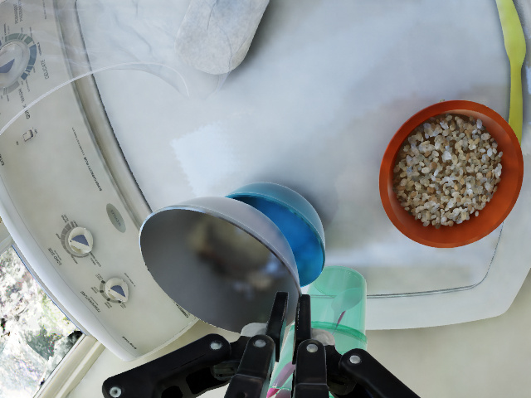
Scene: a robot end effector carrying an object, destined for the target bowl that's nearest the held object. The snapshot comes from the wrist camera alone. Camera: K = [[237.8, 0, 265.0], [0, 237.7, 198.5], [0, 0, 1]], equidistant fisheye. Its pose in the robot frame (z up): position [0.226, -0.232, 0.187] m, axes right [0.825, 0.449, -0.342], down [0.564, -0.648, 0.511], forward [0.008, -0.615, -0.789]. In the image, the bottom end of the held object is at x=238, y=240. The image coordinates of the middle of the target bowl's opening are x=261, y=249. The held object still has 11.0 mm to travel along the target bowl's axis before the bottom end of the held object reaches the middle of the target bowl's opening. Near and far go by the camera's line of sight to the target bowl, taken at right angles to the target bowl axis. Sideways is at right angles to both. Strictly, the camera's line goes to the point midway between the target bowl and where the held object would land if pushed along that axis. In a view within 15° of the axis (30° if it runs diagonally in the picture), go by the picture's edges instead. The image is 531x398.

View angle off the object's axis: 44 deg
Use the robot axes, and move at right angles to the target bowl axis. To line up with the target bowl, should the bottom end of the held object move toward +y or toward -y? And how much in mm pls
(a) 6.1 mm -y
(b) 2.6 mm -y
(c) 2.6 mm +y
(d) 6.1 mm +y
a
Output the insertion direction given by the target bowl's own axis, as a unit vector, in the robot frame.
[0.00, 0.00, -1.00]
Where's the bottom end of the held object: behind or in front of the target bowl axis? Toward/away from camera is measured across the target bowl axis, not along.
In front
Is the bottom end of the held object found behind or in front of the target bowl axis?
In front
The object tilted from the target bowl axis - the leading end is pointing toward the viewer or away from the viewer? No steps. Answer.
Away
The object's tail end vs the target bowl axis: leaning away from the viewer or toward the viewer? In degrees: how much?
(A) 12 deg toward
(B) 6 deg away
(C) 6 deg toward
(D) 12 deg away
C
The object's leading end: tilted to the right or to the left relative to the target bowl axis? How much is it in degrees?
1 deg left
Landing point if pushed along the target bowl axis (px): x=243, y=232
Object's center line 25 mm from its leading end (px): x=225, y=260
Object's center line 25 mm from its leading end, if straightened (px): x=223, y=261
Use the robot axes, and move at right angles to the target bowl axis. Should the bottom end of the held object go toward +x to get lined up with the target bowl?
Yes
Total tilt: 6 deg
